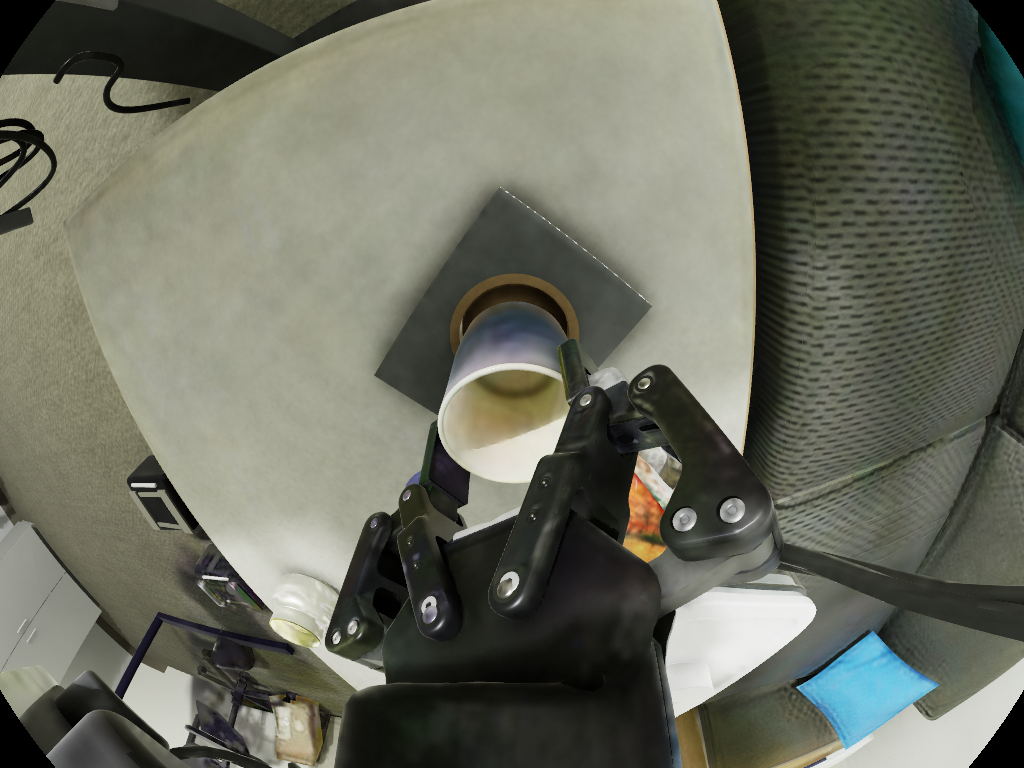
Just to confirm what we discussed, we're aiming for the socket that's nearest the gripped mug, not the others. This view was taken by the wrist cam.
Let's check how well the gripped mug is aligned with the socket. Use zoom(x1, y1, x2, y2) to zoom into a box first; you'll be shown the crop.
zoom(350, 190, 630, 470)
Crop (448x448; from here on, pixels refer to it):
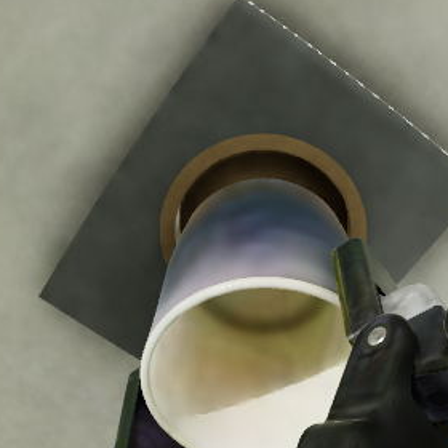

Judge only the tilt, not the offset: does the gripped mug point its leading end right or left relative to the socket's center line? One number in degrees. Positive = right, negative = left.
-1

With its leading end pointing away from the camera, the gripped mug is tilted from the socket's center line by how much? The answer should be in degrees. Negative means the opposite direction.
-7

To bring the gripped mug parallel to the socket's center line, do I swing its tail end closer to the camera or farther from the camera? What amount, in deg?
7° closer

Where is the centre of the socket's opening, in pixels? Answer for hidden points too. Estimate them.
[263, 236]

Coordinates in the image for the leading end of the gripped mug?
[263, 252]

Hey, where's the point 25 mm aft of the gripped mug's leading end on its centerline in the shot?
[264, 294]

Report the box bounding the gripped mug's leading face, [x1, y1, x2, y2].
[181, 176, 345, 319]

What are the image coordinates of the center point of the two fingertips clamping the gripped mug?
[255, 320]

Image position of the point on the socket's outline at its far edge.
[260, 314]

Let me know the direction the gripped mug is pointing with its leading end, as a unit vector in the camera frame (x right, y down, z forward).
[0.00, -0.57, 0.82]

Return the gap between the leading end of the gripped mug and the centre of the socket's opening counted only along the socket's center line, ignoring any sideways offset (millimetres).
14.4

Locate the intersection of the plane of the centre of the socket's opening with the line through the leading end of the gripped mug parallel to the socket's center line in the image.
[264, 237]

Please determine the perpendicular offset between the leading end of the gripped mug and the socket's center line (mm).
0.5
